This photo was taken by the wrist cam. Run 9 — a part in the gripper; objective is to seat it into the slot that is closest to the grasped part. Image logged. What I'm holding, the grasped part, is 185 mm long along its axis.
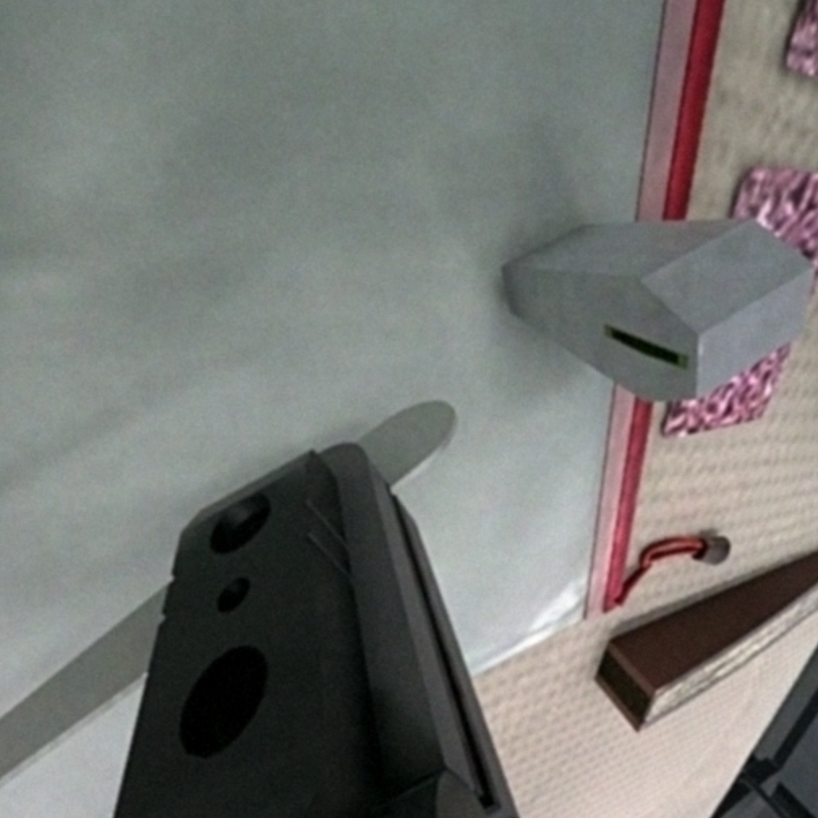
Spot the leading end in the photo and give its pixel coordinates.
(451,407)
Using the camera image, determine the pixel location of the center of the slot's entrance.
(642,346)
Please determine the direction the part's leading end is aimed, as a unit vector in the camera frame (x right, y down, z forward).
[0.79, -0.59, 0.17]
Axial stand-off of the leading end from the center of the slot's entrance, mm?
35.1 mm
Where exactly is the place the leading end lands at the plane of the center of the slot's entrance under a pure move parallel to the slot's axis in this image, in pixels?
(639,302)
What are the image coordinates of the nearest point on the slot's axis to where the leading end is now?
(466,450)
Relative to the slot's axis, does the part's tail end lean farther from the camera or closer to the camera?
farther
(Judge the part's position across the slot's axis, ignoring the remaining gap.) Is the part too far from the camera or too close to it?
Too close to the camera, by 5.2 mm.
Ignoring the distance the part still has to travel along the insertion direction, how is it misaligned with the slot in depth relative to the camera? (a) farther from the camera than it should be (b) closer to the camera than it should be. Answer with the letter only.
b
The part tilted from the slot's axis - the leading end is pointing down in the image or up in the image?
up
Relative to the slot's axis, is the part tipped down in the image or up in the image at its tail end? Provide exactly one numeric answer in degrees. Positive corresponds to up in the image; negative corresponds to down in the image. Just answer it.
-8
